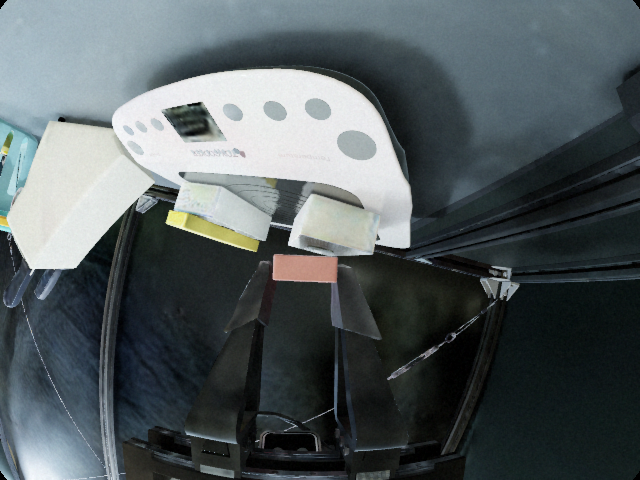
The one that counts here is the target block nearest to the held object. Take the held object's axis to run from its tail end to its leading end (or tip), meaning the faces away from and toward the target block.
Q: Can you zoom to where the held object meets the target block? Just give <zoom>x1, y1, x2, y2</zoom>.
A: <zoom>240, 130, 440, 330</zoom>
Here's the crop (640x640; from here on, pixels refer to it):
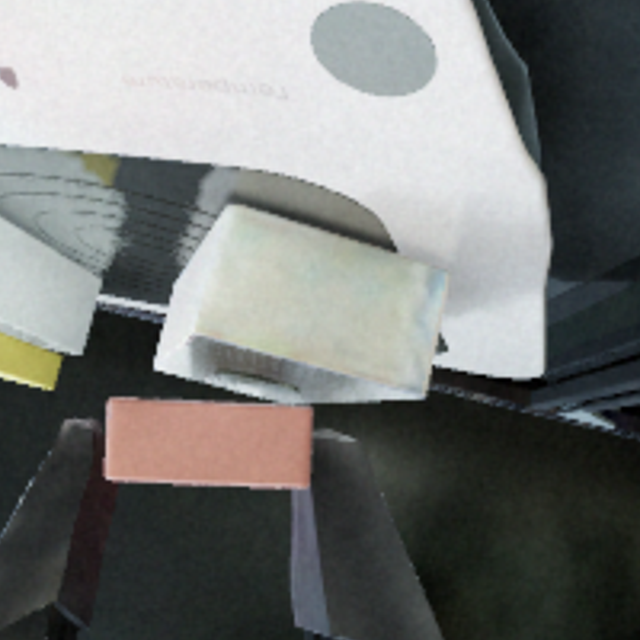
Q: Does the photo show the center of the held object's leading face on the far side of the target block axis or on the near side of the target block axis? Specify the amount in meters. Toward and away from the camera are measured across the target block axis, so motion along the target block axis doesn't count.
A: Can't tell exactly from this view: somewhere between 0.0370 m to the near side and 0.0120 m to the near side. I'd look again from closer, or from another side.
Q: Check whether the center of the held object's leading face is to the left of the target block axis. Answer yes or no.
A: Yes
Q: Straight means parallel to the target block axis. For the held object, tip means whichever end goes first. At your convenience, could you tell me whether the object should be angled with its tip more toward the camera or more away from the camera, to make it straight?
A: Away
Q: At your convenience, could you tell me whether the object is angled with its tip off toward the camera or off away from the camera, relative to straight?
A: Toward
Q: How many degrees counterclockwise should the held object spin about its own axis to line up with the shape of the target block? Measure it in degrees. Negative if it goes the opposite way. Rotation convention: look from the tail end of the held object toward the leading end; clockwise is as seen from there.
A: -9
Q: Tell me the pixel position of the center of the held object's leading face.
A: (211, 399)
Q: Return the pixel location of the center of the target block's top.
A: (259, 385)
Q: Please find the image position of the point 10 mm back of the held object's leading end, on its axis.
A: (208, 461)
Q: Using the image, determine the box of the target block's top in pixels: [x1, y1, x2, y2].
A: [152, 345, 414, 408]
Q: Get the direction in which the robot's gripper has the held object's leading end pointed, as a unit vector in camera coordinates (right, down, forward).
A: [0.04, -1.00, 0.06]
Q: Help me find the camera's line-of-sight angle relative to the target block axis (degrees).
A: 85
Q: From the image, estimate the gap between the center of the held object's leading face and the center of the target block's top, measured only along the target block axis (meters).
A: 0.0060
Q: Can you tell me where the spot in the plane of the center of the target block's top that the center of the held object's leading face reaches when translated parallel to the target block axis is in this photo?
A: (220, 364)
